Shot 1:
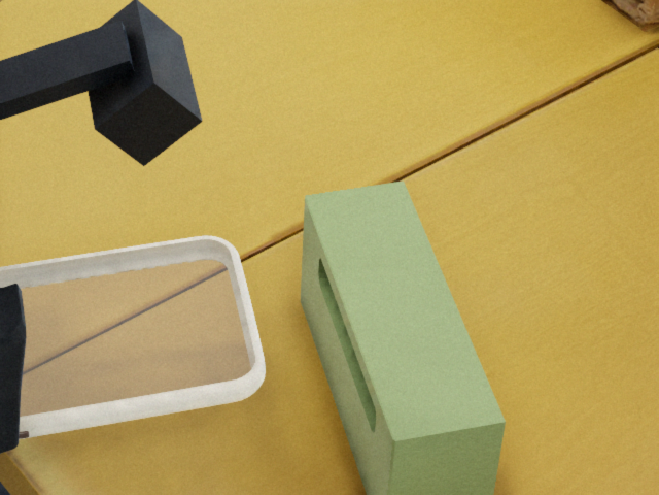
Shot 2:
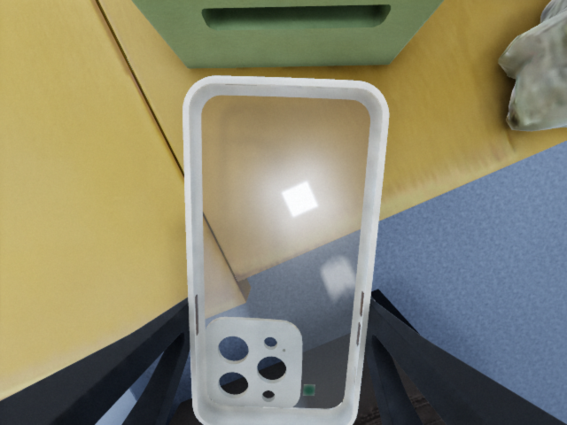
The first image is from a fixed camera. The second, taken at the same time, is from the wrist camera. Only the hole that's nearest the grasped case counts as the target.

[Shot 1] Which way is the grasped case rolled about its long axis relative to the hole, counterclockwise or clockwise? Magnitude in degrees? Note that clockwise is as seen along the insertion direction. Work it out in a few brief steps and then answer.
Across its leading end, its midline runs from (238,250) to (268,373)
Matched to the hole, that would run from (237,250) to (268,373)
So it's rolled about 0°
Final answer: 0°
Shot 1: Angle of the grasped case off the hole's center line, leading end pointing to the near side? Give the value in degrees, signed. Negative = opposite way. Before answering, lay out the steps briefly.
If it were straight, the grasped case would be seen about 81° from end-on
It's seen about 85° from end-on
Its tail end leans 85 - 81 = 4° to the far side, so its leading end points to the near side
Final answer: 4
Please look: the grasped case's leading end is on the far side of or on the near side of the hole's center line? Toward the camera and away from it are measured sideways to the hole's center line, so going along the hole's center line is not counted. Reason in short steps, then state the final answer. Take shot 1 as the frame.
Shot 1: leading end at (252,310), hole at (345,343)
Shot 2: leading end at (286,80), hole at (295,18)
Let g be the gap along the axis, d the offset away from shot 1's camera, and s the offset downward in shot 1
s ≈ -17.0 mm
In shot 1 it looks 30.6 mm out along the axis: 0.98 g + 0.21 d = 30.6
In shot 2 it looks -3.4 mm across the axis (right is positive): -0.71 d + 0.71 s = -3.4
Solving: g = 33.8 mm, d = -12.2 mm
Final answer: Near side
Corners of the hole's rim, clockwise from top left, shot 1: (319,254), (376,412), (374,438), (318,280)
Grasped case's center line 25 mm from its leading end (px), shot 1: (182,321)
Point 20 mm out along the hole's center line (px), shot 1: (292,352)
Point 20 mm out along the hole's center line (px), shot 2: (295,67)
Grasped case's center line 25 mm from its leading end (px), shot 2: (284,150)
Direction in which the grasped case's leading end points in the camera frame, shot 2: [0.03, -0.98, -0.17]
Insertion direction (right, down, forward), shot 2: [-0.02, -0.99, -0.11]
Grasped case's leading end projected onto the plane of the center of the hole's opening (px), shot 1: (345,295)
